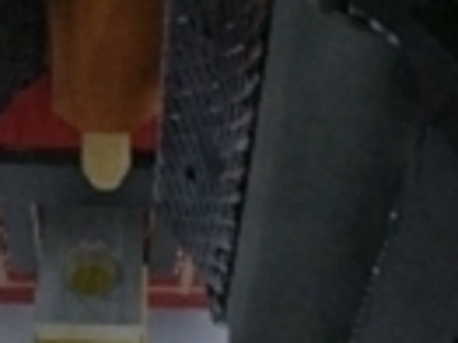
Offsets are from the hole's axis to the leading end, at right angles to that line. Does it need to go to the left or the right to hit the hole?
left
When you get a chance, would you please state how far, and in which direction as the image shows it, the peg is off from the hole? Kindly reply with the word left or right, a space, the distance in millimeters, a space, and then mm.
right 2.0 mm
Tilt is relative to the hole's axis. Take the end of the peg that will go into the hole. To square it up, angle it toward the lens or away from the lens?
Away from the lens
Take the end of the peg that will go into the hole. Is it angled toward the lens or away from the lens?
Toward the lens
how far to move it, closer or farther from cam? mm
closer, 5.8 mm
